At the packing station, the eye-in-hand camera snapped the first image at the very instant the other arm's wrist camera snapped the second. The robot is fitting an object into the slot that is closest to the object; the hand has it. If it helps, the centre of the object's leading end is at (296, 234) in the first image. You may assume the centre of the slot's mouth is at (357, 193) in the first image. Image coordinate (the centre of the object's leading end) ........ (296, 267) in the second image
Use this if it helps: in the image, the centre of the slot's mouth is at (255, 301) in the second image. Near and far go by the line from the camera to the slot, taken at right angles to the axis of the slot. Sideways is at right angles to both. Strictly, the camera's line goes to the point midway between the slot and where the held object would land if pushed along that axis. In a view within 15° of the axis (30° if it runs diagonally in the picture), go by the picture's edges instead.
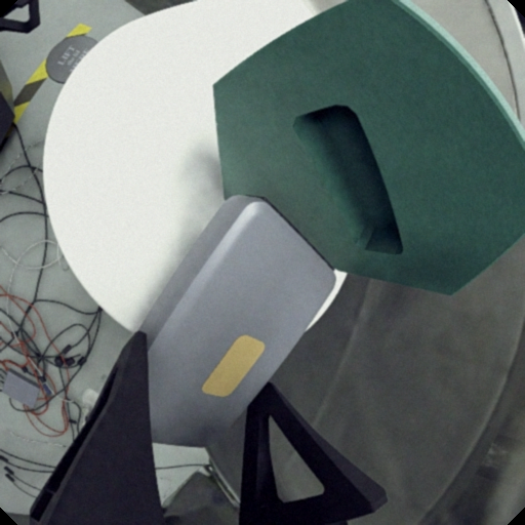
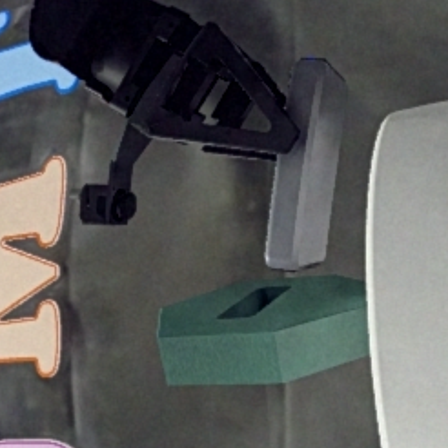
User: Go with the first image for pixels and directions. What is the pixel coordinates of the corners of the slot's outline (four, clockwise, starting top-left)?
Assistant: (287, 119), (350, 100), (405, 256), (357, 249)

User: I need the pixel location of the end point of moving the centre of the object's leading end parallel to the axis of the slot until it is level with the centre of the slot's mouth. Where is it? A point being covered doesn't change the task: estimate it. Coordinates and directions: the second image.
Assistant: (299, 294)

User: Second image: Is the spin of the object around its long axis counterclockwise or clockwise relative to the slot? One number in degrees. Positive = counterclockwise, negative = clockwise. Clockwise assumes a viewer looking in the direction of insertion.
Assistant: 1

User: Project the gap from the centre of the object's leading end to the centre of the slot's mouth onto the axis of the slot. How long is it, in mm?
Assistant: 16 mm

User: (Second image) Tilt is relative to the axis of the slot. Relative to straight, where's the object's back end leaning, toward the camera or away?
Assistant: It's leaning away from the camera.

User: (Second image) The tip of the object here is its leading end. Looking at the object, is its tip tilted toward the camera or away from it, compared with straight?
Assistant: toward

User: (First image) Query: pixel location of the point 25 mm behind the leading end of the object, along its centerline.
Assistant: (262, 284)

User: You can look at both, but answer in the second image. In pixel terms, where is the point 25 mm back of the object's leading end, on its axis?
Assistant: (301, 225)

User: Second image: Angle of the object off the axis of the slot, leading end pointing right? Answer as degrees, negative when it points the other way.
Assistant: -13

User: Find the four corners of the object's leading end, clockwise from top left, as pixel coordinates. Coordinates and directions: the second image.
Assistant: (268, 269), (297, 263), (320, 266), (294, 273)

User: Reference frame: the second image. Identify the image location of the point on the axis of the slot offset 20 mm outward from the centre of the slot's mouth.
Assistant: (251, 267)

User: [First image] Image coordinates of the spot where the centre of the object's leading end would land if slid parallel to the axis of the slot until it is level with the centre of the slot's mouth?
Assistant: (314, 208)

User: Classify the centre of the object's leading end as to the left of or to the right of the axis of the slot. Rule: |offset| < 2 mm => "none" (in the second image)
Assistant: Right

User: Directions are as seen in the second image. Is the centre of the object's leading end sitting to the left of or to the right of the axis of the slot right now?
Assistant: Right

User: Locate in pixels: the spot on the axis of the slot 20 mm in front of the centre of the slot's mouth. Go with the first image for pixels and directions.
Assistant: (335, 232)

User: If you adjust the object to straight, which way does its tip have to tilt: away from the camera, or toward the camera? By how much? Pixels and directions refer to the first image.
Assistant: Away from the camera, 14 degrees
